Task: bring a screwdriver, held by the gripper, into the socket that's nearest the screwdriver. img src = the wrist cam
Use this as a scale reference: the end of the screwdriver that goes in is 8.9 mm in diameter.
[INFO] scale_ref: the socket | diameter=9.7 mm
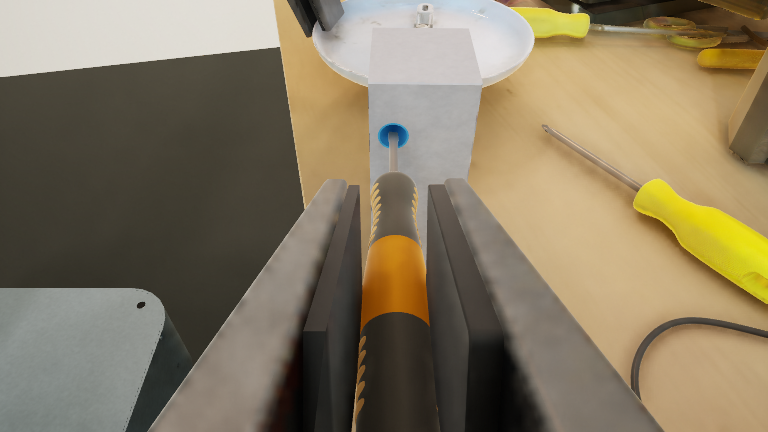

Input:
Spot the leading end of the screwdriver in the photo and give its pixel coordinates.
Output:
(393, 132)
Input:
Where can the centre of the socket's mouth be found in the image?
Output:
(393, 136)
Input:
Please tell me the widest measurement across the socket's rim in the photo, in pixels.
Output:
27
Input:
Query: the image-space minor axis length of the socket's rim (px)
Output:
23
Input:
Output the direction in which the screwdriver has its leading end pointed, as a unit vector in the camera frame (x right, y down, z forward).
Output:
[0.01, -0.53, 0.85]
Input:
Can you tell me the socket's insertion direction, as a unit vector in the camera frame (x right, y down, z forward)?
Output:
[0.02, -0.69, 0.72]
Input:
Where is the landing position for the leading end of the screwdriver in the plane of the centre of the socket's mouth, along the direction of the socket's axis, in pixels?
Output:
(393, 131)
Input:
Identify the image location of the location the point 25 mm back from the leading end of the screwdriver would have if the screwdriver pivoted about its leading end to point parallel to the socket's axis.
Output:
(392, 178)
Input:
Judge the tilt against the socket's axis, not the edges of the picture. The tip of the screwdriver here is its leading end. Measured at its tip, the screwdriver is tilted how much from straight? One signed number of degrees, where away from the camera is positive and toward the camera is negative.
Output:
+11°
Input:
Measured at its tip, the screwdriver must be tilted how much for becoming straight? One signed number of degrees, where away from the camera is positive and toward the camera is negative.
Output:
-11°
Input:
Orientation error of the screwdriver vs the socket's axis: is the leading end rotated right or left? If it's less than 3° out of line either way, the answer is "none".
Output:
none
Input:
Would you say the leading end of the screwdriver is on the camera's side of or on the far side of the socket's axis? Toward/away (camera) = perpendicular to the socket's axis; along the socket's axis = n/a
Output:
Camera's side
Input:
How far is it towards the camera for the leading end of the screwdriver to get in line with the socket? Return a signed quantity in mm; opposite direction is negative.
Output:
-2.0
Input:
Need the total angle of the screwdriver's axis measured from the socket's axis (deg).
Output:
12
